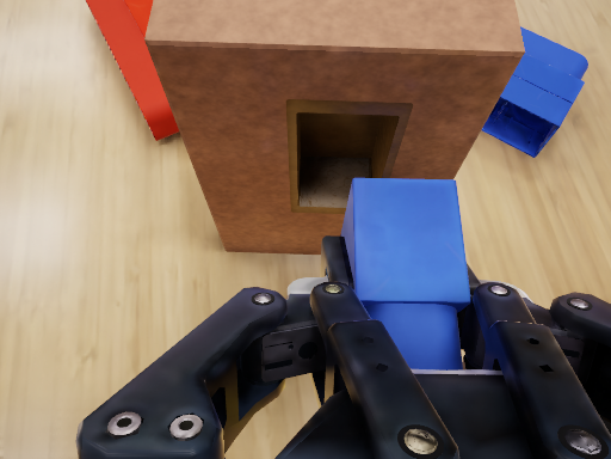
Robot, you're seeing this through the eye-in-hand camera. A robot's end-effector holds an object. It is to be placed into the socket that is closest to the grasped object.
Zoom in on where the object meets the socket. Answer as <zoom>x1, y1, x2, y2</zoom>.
<zoom>250, 129, 580, 459</zoom>
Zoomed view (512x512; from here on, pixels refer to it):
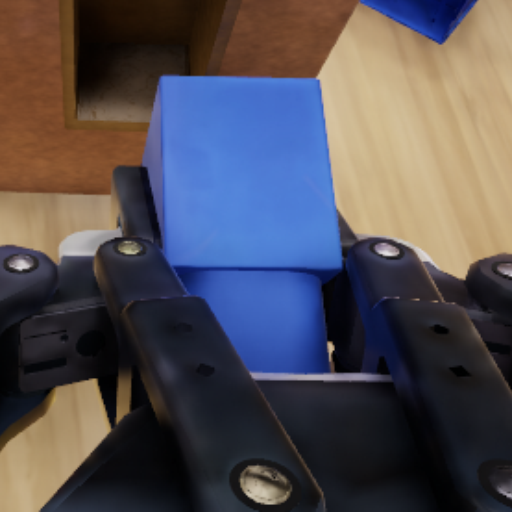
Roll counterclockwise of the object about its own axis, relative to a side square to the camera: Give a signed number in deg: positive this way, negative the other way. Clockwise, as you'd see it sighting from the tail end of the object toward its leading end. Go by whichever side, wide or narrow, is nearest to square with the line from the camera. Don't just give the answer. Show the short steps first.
Across its leading end, its midline runs from (145, 142) to (280, 145)
Square to the camera, that would run from (145, 148) to (282, 139)
So it's rolled about 11° clockwise
So: -11
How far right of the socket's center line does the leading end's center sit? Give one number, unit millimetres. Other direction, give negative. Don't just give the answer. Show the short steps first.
Leading end at (212, 144), socket at (141, 60)
Gap along the axis ≈ 20.7 mm
Pushed straight in, it lands at (209, 66)
Its miss has a component of 68.6 px right
Scale that way ≈ 4.16 px/mm
Offset = 68.6 / 4.16 = 16.5 mm
So: 16.5
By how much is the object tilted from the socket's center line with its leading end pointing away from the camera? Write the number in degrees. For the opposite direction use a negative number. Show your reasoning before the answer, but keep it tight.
If it were straight, the object would be seen about 65° from end-on
It's seen about 66° from end-on
Its tail end leans 66 - 65 = 1° away from the camera, so its leading end points towards the camera
So: -1
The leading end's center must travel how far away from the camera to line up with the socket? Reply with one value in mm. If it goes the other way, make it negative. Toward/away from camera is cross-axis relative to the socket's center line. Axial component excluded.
-3.7
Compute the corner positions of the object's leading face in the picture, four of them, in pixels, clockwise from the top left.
(159, 74), (321, 77), (250, 193), (135, 191)
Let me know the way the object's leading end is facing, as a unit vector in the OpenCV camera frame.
[0.01, -0.92, 0.40]
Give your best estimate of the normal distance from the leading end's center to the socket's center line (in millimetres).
16.9 mm
